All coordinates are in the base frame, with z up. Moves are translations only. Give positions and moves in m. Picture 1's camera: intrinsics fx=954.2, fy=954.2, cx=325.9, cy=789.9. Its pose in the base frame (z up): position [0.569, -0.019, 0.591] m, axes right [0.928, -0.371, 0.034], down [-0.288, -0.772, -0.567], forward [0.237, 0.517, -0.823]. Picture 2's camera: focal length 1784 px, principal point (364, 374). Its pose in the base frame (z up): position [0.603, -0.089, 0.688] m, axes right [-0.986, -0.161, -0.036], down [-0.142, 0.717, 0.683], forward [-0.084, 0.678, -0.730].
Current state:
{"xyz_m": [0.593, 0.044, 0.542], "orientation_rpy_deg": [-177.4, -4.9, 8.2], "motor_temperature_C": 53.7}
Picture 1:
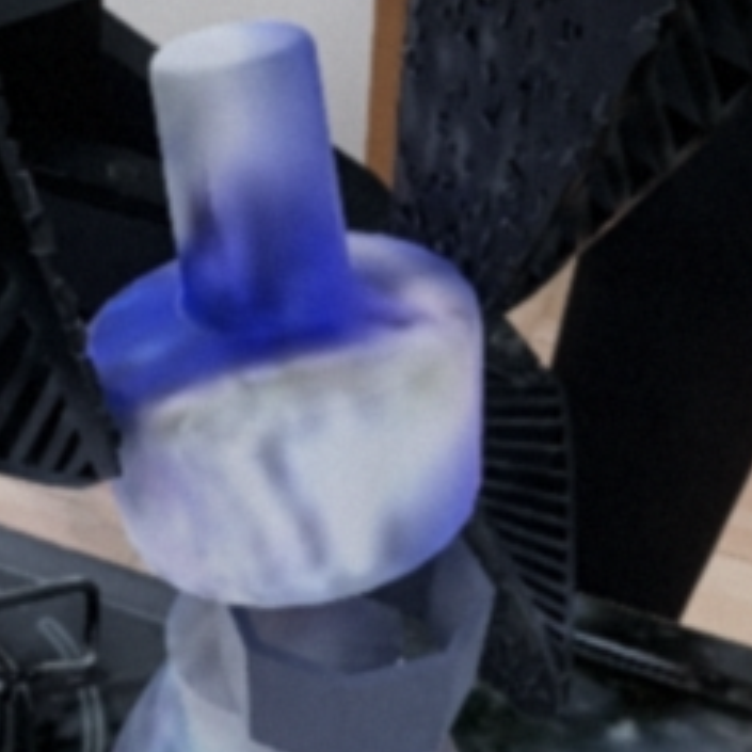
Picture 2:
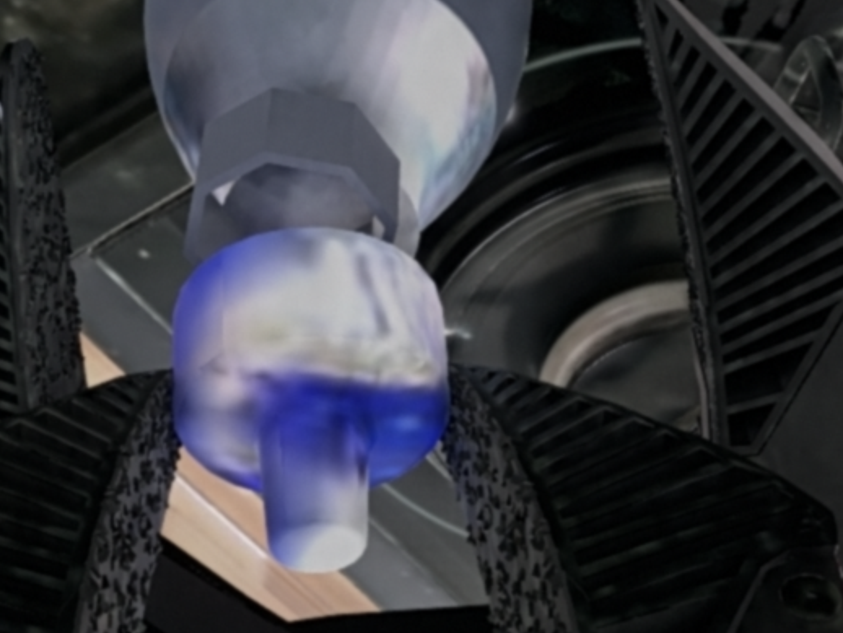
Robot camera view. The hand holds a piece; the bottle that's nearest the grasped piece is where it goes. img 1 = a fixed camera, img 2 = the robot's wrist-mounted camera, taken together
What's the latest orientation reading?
[-177.4, -4.9, 8.2]
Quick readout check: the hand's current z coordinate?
0.542 m
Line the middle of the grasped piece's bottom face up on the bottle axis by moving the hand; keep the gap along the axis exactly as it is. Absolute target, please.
[0.596, 0.039, 0.542]
